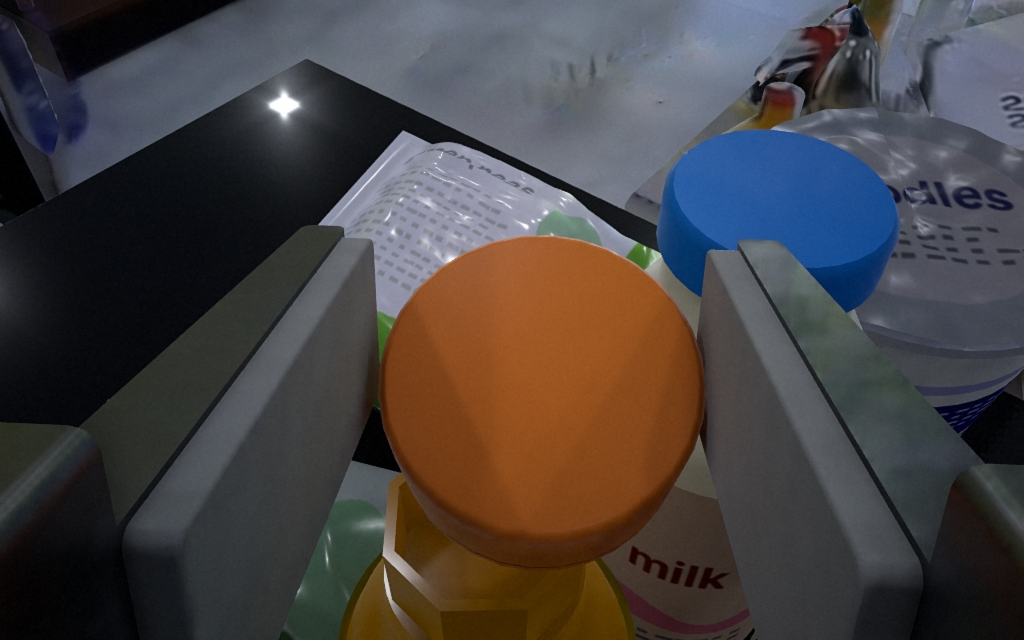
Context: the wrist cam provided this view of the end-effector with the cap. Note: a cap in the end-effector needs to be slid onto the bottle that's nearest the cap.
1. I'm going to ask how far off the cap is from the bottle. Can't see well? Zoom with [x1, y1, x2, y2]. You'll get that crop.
[250, 180, 710, 640]
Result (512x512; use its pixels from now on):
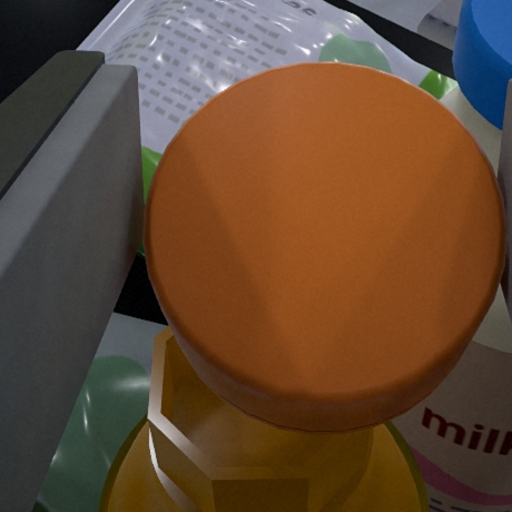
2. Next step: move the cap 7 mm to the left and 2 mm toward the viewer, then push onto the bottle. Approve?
Not yet. Swing the cap's upper end 19° away from the viewer, pivoting on its bottom. Then make that move, and guide it straight on.
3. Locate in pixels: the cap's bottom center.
(321, 274)
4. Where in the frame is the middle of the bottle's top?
(259, 374)
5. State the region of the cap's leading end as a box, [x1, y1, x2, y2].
[166, 133, 478, 435]
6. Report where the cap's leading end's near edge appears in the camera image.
(323, 436)
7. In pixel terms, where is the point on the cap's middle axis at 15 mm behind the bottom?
(324, 226)
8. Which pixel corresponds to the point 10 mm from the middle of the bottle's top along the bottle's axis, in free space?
(258, 327)
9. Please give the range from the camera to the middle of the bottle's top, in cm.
11.3 cm
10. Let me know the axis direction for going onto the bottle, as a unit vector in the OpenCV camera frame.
[-0.01, 0.68, 0.73]
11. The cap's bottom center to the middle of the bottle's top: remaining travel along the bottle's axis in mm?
17 mm
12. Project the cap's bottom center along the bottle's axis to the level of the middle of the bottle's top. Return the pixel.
(317, 359)
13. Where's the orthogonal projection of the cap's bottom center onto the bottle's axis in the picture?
(257, 290)
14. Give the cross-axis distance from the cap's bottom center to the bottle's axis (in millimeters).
7 mm
